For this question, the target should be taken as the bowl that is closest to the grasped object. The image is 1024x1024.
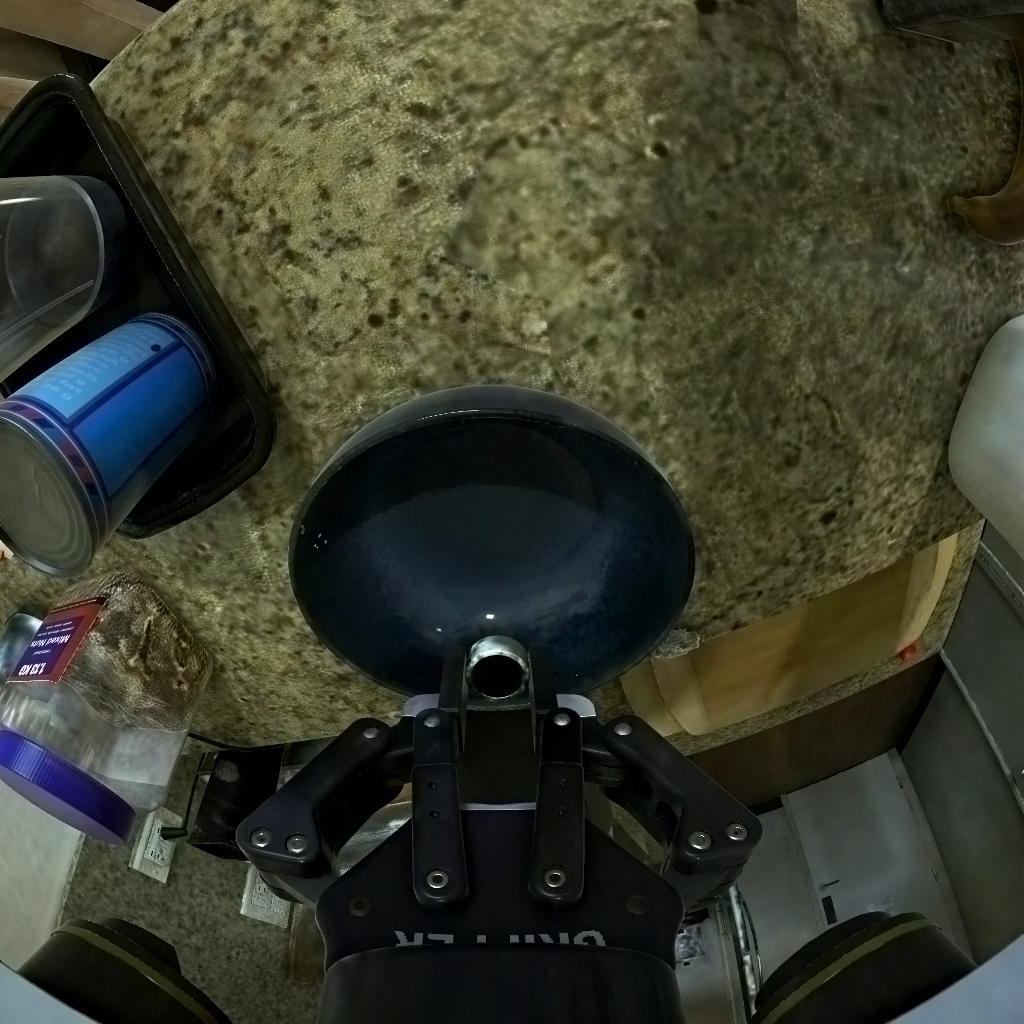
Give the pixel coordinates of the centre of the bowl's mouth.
(491, 603)
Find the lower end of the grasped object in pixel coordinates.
(497, 661)
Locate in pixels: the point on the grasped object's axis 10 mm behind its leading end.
(497, 676)
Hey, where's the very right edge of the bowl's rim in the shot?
(684, 598)
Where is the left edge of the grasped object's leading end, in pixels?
(466, 661)
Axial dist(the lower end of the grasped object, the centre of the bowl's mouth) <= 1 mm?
no
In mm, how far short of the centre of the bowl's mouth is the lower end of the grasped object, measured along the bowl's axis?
30.5 mm
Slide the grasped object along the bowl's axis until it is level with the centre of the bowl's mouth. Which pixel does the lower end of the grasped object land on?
(496, 604)
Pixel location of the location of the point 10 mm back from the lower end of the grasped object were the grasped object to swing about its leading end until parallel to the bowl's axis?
(497, 682)
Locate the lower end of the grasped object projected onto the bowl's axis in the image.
(491, 660)
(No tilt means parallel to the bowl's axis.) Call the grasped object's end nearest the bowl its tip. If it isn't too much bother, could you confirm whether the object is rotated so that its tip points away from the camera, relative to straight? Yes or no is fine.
Yes
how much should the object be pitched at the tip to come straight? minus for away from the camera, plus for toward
+20°
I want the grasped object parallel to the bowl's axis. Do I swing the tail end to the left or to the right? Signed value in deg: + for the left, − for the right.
-1
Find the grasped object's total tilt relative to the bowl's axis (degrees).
20°
